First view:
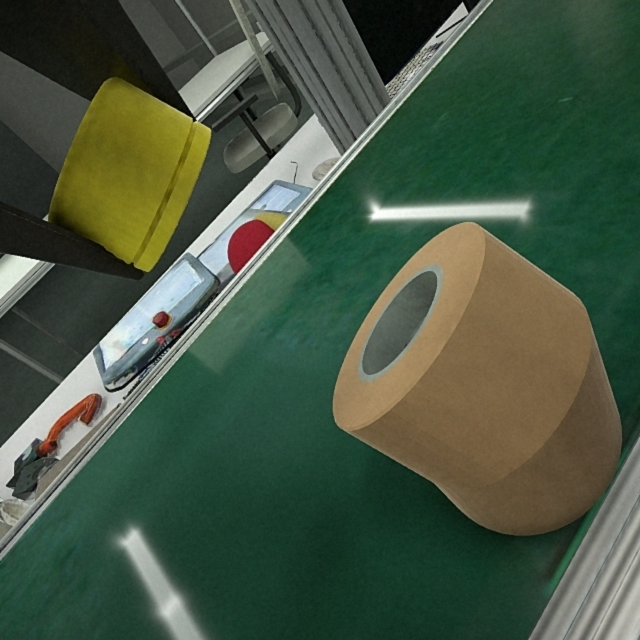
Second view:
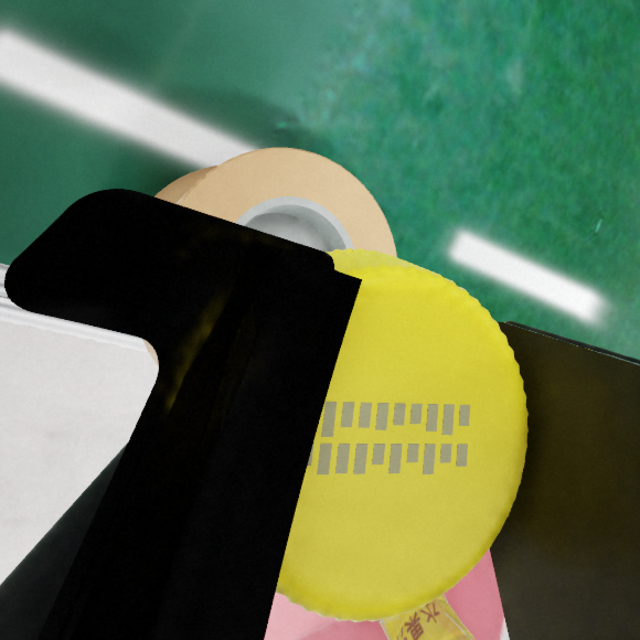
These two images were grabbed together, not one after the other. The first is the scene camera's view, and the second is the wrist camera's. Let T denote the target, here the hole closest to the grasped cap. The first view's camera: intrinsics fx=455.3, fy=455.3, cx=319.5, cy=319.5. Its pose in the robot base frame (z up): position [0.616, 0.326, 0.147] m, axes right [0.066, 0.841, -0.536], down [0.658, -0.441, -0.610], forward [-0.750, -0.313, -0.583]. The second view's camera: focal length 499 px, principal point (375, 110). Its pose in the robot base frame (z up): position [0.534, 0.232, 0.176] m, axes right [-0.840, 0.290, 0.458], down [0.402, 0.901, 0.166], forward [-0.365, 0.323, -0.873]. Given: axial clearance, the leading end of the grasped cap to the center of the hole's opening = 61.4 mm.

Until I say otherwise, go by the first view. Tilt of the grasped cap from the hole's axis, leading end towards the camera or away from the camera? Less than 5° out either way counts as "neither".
away
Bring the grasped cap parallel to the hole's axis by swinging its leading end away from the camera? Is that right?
no
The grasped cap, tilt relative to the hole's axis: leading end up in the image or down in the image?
up
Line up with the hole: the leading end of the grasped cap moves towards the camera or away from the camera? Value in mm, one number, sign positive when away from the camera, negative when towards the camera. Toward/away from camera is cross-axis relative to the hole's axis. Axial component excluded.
24
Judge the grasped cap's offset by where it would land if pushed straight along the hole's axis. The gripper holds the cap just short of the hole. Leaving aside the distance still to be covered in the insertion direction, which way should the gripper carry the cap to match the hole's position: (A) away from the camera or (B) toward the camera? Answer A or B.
A
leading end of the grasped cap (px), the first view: (177, 201)
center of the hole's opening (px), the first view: (397, 322)
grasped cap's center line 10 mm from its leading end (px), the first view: (129, 177)
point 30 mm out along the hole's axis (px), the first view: (307, 264)
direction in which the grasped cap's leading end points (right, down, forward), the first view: [0.82, 0.35, 0.45]
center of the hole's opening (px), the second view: (291, 270)
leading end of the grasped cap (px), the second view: (347, 372)
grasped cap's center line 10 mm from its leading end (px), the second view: (366, 400)
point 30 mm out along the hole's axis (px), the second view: (344, 257)
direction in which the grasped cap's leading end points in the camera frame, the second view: [-0.26, 0.18, 0.95]
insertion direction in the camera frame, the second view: [-0.50, 0.34, 0.79]
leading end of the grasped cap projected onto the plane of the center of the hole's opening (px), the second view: (224, 353)
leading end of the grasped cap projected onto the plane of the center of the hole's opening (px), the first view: (415, 353)
